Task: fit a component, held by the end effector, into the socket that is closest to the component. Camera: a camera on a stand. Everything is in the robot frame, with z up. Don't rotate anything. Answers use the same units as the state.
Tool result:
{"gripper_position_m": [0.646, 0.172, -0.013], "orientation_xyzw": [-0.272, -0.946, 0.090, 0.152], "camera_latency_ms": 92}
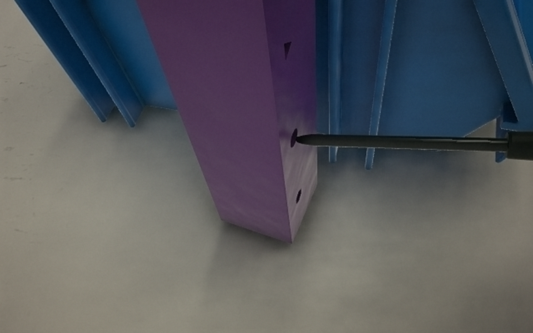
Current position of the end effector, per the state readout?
[0.646, 0.172, -0.013]
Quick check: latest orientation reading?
[-0.272, -0.946, 0.090, 0.152]
